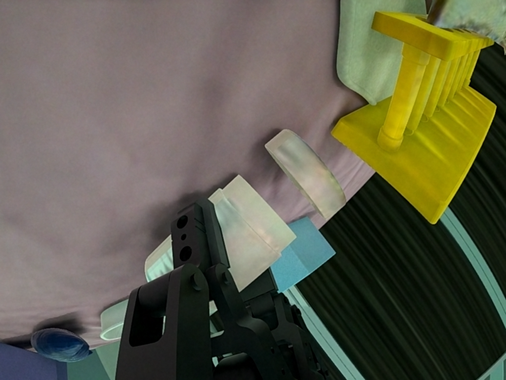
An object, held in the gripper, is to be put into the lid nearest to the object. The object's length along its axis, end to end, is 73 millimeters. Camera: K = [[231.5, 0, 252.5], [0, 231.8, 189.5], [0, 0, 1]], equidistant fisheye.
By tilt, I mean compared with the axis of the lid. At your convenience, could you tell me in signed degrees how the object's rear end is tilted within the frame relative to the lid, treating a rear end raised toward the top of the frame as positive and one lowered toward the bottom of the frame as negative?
-4°
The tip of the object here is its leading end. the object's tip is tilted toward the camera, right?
no
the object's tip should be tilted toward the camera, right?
yes
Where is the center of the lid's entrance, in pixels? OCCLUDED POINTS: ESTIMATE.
[295, 183]
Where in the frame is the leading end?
[267, 205]
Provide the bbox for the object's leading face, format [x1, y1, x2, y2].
[238, 174, 296, 236]
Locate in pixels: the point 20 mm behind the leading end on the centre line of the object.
[240, 230]
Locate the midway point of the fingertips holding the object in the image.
[223, 236]
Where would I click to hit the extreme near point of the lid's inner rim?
[297, 181]
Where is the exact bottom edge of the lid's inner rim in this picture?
[323, 218]
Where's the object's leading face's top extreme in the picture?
[238, 175]
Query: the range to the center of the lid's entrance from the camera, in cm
12.0 cm
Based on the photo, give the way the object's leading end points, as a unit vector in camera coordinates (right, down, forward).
[0.73, -0.68, 0.03]
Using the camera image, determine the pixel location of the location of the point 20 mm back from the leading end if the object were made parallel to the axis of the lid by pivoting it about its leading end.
[239, 228]
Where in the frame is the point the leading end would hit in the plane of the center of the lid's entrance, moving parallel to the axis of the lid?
[295, 183]
